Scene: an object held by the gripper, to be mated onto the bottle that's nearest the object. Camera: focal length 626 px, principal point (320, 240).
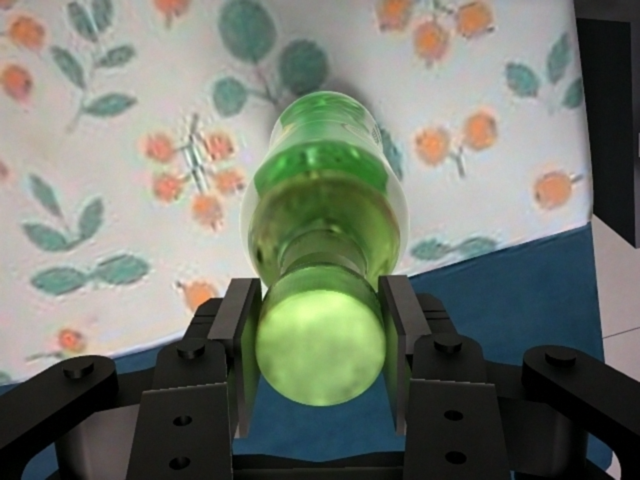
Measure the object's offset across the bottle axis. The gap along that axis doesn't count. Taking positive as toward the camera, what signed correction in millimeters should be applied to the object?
-3.9 mm
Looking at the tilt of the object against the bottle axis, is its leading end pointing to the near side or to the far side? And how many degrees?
3 degrees to the far side
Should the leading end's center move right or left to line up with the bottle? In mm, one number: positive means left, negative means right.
-0.3
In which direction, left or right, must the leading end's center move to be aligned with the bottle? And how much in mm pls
0.3 mm right
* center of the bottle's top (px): (322, 293)
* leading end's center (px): (321, 318)
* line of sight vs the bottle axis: 26 degrees
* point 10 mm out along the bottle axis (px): (322, 309)
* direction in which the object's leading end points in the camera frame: [0.01, -0.31, 0.95]
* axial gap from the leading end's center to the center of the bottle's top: 22.3 mm
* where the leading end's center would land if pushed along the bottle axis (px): (322, 280)
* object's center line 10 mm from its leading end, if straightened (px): (320, 338)
